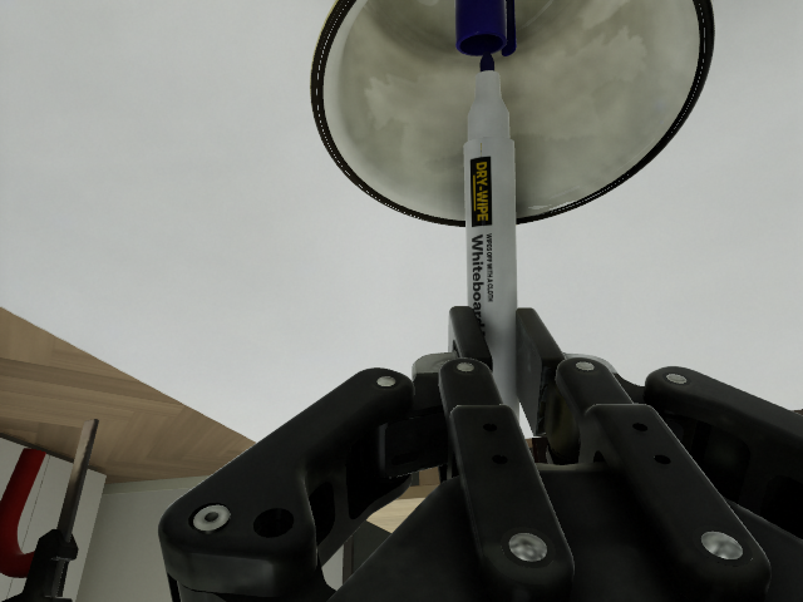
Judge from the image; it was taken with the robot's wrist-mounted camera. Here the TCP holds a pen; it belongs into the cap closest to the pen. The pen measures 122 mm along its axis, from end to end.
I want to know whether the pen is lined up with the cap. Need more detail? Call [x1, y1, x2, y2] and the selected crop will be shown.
[400, 0, 540, 140]
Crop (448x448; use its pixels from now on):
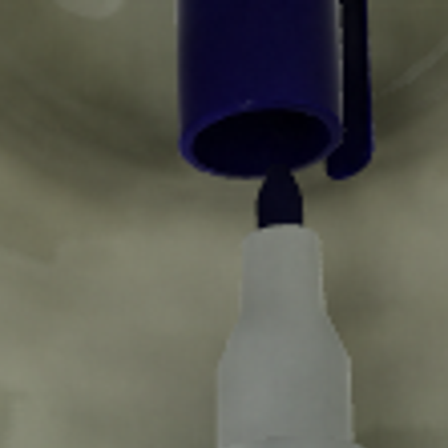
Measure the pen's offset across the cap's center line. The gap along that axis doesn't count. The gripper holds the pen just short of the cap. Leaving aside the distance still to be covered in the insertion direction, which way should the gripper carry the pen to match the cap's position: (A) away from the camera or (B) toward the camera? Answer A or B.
A
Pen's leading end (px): [278, 163]
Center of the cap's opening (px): [260, 142]
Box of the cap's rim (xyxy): [191, 108, 330, 174]
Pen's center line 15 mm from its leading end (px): [282, 319]
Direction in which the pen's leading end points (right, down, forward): [-0.02, -1.00, 0.03]
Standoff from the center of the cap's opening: 3.2 mm
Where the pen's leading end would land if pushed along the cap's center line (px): [277, 130]
